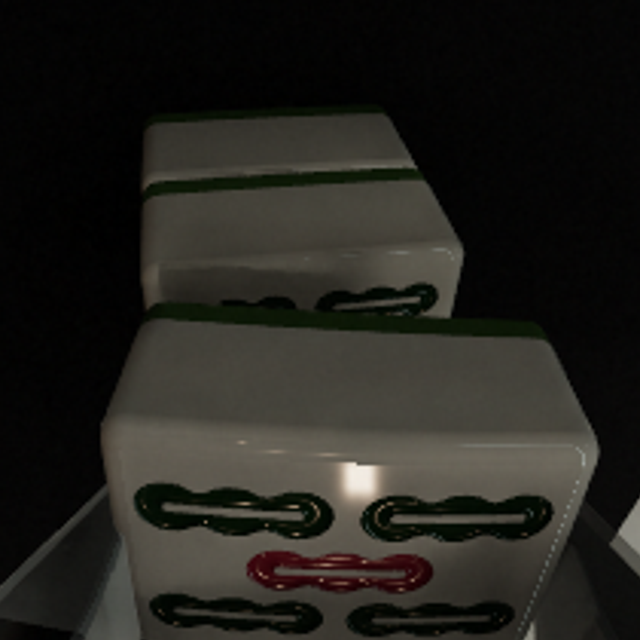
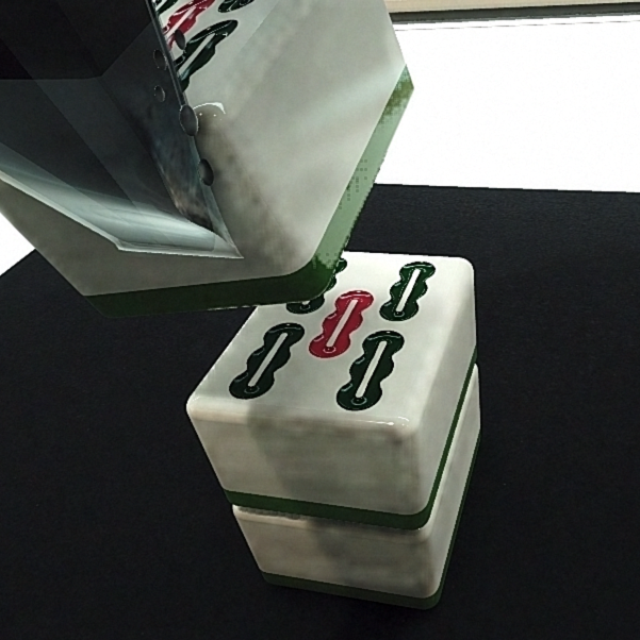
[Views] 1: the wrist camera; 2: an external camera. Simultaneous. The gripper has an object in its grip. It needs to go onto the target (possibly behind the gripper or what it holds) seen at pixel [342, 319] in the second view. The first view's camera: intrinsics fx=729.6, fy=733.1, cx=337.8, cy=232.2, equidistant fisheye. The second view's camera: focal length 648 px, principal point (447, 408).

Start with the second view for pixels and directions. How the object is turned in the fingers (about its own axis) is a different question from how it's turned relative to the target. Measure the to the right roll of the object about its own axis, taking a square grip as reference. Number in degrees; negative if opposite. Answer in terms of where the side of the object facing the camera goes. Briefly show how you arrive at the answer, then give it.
Across its leading end, its midline runs from (176, 212) to (380, 179)
Square in the fingers, that would run from (175, 212) to (380, 179)
So it's rolled about 0°
Final answer: 0
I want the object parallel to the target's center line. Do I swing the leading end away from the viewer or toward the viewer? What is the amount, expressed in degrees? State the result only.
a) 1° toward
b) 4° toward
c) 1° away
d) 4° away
b
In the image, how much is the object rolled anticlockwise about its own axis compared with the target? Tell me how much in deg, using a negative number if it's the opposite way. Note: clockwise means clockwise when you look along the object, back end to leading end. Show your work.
Across its leading end, its midline runs from (176, 212) to (380, 179)
Matched to the target, that would run from (175, 213) to (380, 178)
So it's rolled about 1° clockwise
Final answer: -1
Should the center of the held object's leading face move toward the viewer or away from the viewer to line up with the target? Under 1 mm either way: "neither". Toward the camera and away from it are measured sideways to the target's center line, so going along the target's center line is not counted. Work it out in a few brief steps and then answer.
The second view: leading end at (271, 197), target at (342, 319)
The first view: leading end at (337, 429), target at (307, 349)
Let g be the gap along the axis, d the offset away from the second view's camera, and s the offset to the right in the second view
s ≈ -5.9 mm
In the second view it looks 17.8 mm out along the axis: 0.83 g + 0.56 d + 0.02 s = 17.8
In the first view it looks 1.2 mm across the axis (right is positive): 0.96 d + 0.27 s = 1.2
Solving: g = 19.6 mm, d = 2.9 mm
Final answer: Toward
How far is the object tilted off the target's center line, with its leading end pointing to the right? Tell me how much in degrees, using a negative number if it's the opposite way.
+16
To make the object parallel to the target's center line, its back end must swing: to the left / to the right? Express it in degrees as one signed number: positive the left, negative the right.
-16
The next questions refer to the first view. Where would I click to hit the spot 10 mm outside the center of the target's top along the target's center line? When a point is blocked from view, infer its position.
(321, 402)
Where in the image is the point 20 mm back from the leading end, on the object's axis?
(342, 559)
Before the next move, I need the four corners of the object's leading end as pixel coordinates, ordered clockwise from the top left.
(143, 294), (548, 316), (491, 525), (161, 513)
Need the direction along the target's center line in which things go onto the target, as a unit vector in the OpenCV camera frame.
[-0.21, -0.59, 0.78]
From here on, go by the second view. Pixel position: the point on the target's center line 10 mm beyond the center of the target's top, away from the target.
(330, 262)
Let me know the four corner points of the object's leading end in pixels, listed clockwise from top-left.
(235, 126), (421, 86), (325, 305), (98, 323)
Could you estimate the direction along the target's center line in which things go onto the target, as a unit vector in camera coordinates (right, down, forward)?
[0.06, 0.73, 0.68]
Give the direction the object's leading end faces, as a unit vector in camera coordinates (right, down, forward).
[0.30, 0.59, 0.75]
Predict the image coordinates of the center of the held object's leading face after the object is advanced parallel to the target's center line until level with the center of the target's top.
(302, 317)
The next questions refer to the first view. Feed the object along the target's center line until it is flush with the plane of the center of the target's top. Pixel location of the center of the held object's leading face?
(308, 316)
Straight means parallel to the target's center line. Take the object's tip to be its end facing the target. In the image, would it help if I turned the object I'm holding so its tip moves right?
No
